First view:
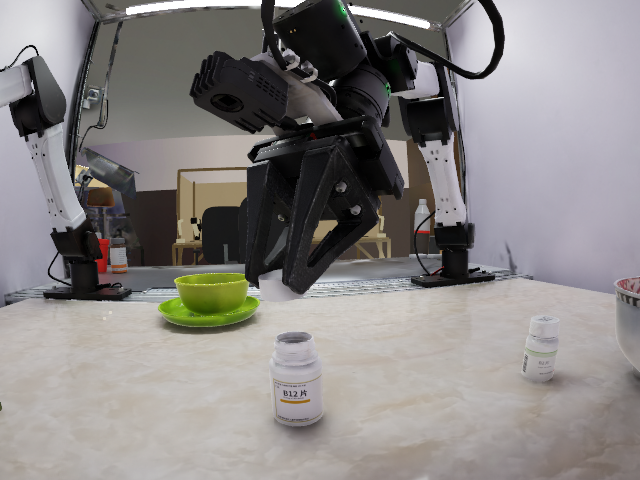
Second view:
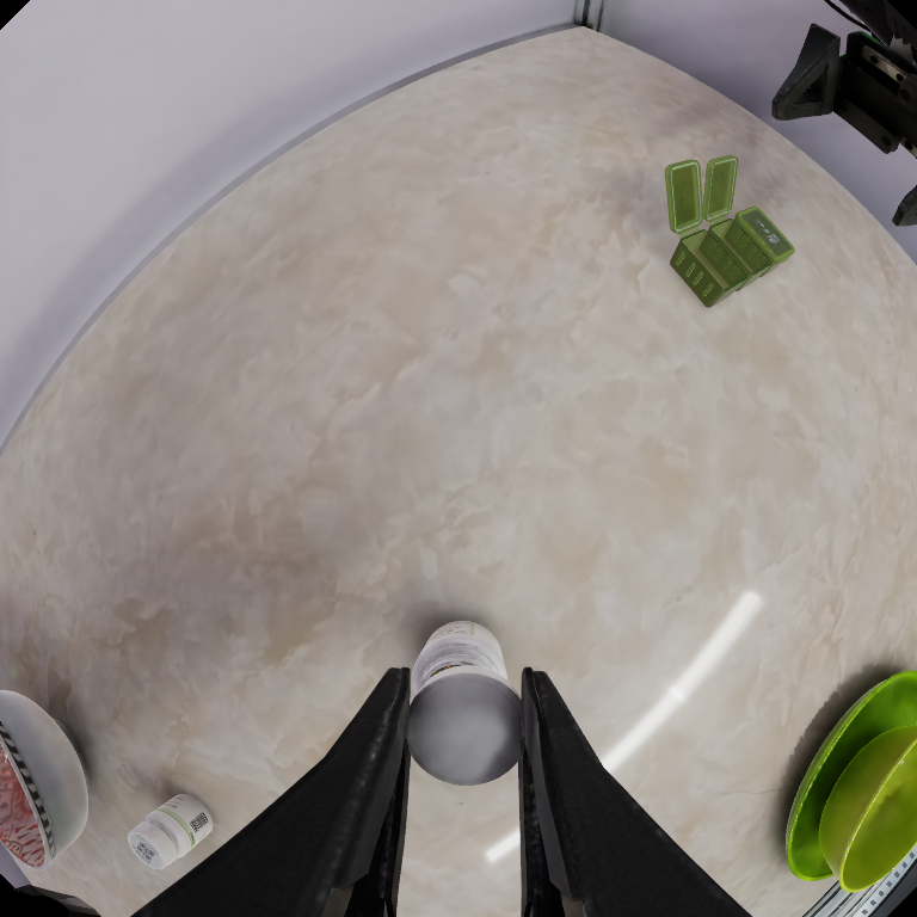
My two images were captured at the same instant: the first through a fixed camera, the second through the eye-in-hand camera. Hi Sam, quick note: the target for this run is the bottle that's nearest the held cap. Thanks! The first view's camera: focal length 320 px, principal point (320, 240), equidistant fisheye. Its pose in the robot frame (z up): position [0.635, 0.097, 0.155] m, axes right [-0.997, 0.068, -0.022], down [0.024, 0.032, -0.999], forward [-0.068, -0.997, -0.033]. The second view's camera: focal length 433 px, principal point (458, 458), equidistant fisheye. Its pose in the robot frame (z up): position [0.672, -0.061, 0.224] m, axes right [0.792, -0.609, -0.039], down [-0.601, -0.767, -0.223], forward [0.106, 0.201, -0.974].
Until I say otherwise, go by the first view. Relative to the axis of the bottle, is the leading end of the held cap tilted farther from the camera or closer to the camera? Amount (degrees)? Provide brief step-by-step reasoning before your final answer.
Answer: If it were straight, the held cap would be seen about 79° from end-on
It's seen about 73° from end-on
Its tail end leans 79 - 73 = 6° closer to the camera, so its leading end points farther from the camera
Final answer: farther, 6 deg
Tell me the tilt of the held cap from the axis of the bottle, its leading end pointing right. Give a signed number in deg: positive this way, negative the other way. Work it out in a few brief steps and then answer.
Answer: Leading end at (284, 294)
10 mm back along its center line: (282, 278)
If it were straight, that would be at (283, 277)
The difference has a component of 1.4 px left
At about 1.67 px/mm, that's 1.4 / 1.67 = 0.8 mm
Its tail end leans asin(0.8 / 10) = 5° that way, so its leading end points right
Final answer: 5
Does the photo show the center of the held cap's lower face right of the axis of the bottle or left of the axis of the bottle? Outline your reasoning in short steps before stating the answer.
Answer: Leading end at (284, 294), bottle at (294, 336)
Gap along the axis ≈ 27.4 mm
Pushed straight on, it lands at (286, 337)
Its miss has a component of 8.0 px left
Scale that way ≈ 1.61 px/mm
Offset = 8.0 / 1.61 = 5.0 mm
Final answer: left
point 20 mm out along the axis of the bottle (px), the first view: (293, 305)
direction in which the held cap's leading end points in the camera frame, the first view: [0.10, 0.99, 0.13]
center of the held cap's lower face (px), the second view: (467, 718)
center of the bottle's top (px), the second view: (457, 697)
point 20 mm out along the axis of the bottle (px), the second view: (453, 719)
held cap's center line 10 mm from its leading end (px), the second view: (466, 728)
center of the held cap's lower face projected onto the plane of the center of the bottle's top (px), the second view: (469, 687)
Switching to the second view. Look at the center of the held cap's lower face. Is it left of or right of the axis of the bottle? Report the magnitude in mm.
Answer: right, 3.5 mm
